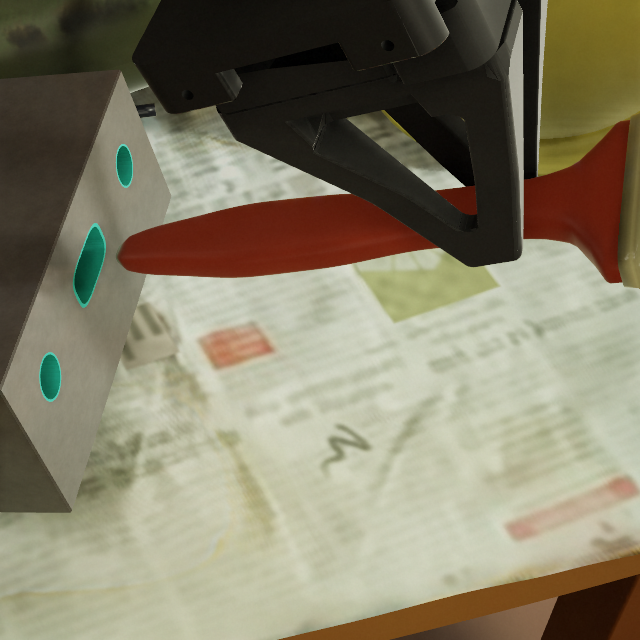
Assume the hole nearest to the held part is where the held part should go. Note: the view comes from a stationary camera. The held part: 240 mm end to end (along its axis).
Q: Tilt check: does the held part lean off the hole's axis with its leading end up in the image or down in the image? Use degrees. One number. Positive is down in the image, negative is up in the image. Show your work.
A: Leading end at [119, 254]
50 mm back along its center line: [285, 235]
If it were straight, that would be at [293, 246]
The difference has a component of 11.0 px up in the image
At about 3.79 px/mm, that's 11.0 / 3.79 = 2.9 mm
Its rear end leans asin(2.9 / 50) = 3° that way, so its leading end points down in the image
=> 3

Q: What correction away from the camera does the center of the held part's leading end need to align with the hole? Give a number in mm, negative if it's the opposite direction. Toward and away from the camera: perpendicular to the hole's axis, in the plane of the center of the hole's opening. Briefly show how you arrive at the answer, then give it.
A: Leading end at [119, 254], hole at [89, 264]
Gap along the axis ≈ 7.9 mm
Pushed straight in, it lands at [93, 255]
Its miss has a component of 3.8 px away from the camera
Scale that way ≈ 1.5 px/mm
Offset = 3.8 / 1.5 = 2.5 mm
=> -2.5

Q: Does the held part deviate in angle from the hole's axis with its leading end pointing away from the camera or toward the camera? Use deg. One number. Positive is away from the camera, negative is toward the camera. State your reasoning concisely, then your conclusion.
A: If it were straight, the held part would be seen about 67° from end-on
It's seen about 61° from end-on
Its rear end leans 67 - 61 = 6° toward the camera, so its leading end points away from the camera
=> 6

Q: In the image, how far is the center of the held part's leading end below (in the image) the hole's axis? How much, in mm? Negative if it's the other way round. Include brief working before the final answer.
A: Leading end at [119, 254], hole at [89, 264]
Gap along the axis ≈ 7.9 mm
Pushed straight in, it lands at [93, 255]
Its miss has a component of 9.2 px up in the image
Scale that way ≈ 3.63 px/mm
Offset = 9.2 / 3.63 = 2.5 mm
=> -2.5

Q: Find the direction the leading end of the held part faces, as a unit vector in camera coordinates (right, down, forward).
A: [-0.92, 0.08, 0.38]

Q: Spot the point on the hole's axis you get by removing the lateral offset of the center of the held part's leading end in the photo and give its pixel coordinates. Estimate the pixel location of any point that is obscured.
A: [116, 263]
